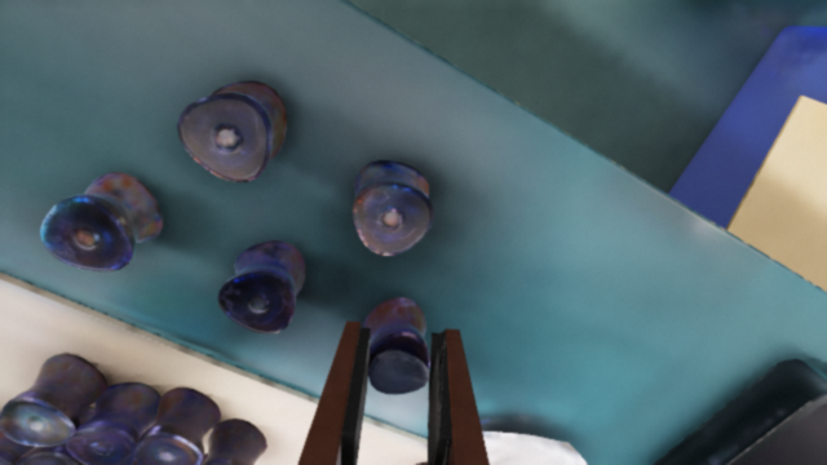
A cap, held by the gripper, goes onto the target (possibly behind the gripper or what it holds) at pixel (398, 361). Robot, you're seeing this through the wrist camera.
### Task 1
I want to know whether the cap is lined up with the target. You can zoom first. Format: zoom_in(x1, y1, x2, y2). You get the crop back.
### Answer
zoom_in(320, 280, 450, 410)
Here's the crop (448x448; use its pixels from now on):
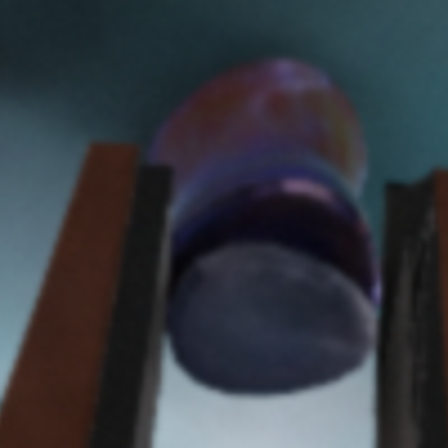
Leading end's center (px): [268, 318]
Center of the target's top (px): [270, 282]
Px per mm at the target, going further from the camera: 7.9
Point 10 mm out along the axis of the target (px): [275, 359]
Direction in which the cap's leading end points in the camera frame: [0.02, -0.50, 0.87]
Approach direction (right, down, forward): [-0.07, -0.45, 0.89]

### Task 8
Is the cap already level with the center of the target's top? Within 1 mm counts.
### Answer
No
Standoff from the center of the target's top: 5 mm
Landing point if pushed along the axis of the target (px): [266, 283]

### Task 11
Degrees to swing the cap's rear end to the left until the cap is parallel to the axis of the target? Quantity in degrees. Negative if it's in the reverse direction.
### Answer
-5

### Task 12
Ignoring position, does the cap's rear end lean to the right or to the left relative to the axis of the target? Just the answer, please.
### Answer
Left

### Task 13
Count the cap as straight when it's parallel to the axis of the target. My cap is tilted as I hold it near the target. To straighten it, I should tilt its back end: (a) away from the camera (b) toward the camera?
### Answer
b

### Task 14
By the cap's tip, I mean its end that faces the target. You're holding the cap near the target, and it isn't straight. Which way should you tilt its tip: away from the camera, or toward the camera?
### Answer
away

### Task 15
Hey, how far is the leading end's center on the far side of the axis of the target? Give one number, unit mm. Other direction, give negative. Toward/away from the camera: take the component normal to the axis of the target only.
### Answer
0
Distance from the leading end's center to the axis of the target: 0 mm
